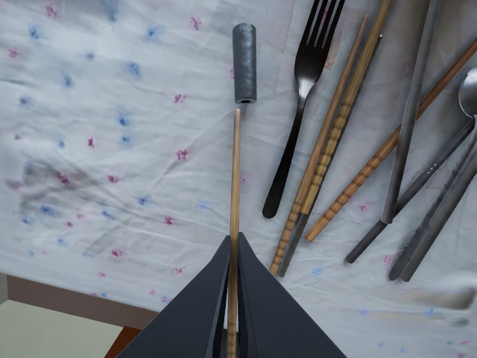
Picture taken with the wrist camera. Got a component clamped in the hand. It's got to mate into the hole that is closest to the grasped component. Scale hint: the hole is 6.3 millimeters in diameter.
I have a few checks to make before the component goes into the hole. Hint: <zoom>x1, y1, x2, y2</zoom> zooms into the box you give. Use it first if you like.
<zoom>170, 70, 270, 170</zoom>
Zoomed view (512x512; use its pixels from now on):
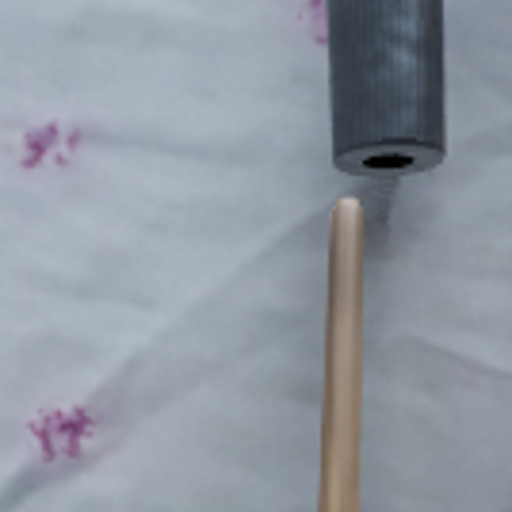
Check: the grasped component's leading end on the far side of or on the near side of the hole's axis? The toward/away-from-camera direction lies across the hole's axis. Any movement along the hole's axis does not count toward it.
Near side
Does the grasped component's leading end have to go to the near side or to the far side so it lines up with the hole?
Far side
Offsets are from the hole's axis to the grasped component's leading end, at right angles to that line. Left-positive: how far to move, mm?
-5.0 mm
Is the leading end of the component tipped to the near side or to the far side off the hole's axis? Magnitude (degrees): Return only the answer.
4° to the far side
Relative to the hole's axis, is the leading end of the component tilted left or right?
Right
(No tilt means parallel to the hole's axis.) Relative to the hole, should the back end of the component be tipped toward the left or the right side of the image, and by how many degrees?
Toward the right side, 4 degrees
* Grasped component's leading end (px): [347, 200]
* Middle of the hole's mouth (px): [388, 162]
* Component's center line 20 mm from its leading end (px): [342, 377]
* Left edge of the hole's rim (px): [362, 163]
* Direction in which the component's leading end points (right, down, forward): [0.03, -0.99, -0.16]
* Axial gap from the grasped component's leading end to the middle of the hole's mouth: 5.2 mm
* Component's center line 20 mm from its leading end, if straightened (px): [353, 377]
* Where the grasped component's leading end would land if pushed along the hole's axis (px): [345, 151]
